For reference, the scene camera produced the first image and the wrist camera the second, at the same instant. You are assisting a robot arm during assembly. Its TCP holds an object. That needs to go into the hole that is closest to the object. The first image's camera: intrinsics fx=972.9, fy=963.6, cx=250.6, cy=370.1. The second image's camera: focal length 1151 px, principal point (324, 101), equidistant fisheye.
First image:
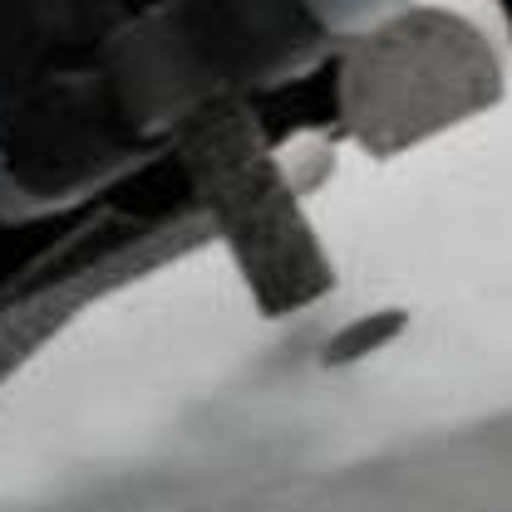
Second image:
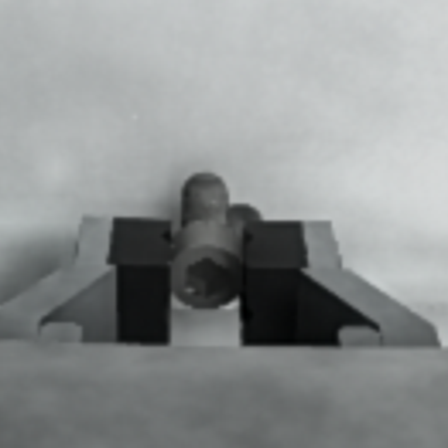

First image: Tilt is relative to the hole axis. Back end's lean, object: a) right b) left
a
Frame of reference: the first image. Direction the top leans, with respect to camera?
Away from the camera.
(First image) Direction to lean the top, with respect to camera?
Toward the camera.
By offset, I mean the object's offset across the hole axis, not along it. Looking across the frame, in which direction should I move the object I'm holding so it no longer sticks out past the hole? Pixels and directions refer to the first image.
To the right.
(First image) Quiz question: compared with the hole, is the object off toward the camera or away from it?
Away from it
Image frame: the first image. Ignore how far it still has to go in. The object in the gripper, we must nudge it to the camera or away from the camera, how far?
To the camera, 11.1 mm.
